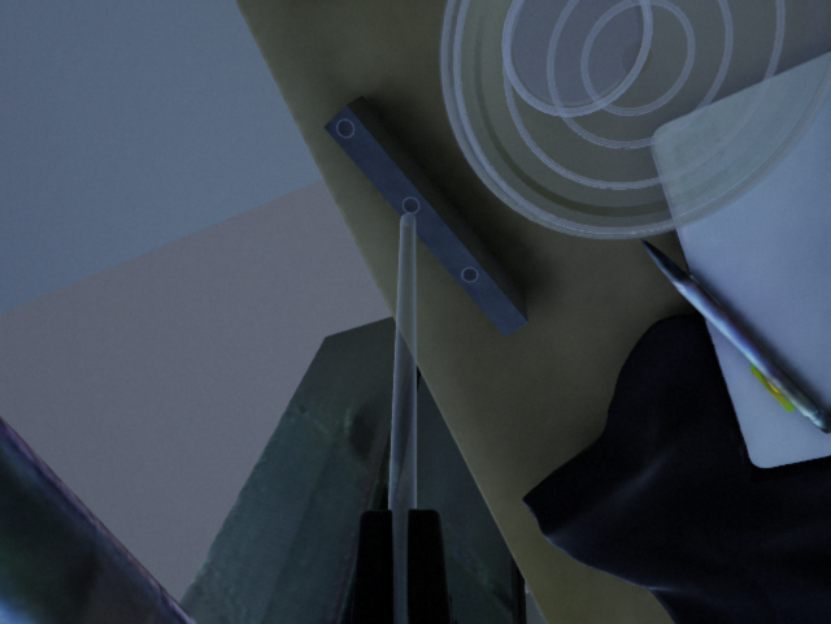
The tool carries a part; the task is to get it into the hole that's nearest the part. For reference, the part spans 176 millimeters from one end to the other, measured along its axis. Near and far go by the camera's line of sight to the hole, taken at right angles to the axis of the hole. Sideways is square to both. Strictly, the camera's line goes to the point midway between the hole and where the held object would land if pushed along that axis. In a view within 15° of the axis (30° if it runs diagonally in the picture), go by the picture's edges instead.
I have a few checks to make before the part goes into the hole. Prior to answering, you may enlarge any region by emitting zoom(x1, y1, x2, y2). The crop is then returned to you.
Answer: zoom(340, 140, 470, 270)
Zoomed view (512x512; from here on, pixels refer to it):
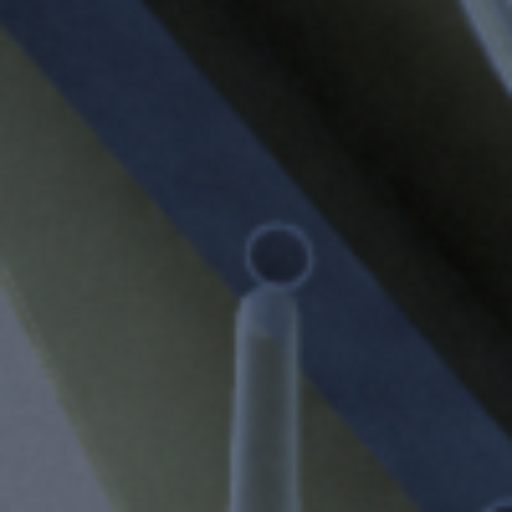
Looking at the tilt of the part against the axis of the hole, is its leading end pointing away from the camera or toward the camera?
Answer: toward
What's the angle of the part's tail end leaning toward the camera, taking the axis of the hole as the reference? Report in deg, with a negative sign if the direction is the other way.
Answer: -6
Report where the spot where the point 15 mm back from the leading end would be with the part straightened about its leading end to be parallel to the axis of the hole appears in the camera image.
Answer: (245,365)
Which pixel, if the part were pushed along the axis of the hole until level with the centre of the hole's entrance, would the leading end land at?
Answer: (308,219)
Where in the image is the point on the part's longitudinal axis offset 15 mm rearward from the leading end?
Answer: (266,389)
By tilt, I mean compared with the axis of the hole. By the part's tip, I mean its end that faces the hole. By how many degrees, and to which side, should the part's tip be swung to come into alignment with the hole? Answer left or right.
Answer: 11 degrees, right
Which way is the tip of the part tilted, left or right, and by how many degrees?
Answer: Left, 11 degrees
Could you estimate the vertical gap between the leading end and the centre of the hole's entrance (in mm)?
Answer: 32.0
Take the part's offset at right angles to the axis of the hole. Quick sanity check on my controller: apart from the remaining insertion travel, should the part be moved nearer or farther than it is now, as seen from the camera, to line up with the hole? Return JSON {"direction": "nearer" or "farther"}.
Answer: {"direction": "farther"}
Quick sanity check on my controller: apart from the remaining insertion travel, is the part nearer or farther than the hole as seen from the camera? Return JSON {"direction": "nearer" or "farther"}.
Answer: {"direction": "nearer"}
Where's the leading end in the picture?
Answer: (268,312)
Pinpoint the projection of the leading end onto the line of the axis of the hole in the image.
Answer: (235,353)
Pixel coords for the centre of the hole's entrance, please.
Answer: (279,256)
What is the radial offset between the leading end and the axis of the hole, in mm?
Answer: 5.6
